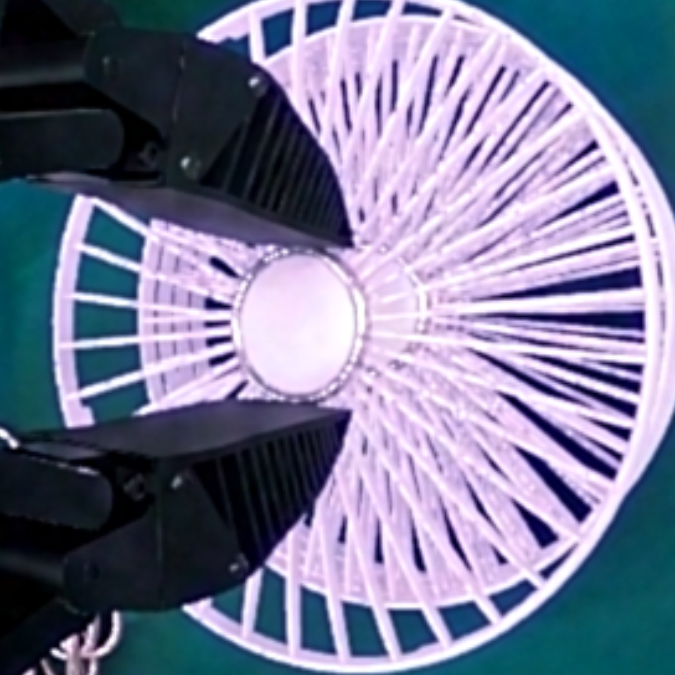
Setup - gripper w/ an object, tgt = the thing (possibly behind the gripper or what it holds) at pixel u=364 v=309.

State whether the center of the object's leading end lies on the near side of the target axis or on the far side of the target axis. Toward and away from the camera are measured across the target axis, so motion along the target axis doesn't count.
near side
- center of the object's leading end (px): (323,325)
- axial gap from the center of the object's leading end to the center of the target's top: 22.9 mm
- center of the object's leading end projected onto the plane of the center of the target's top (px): (370,326)
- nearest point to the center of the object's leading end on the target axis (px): (316,306)
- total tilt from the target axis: 1 degree
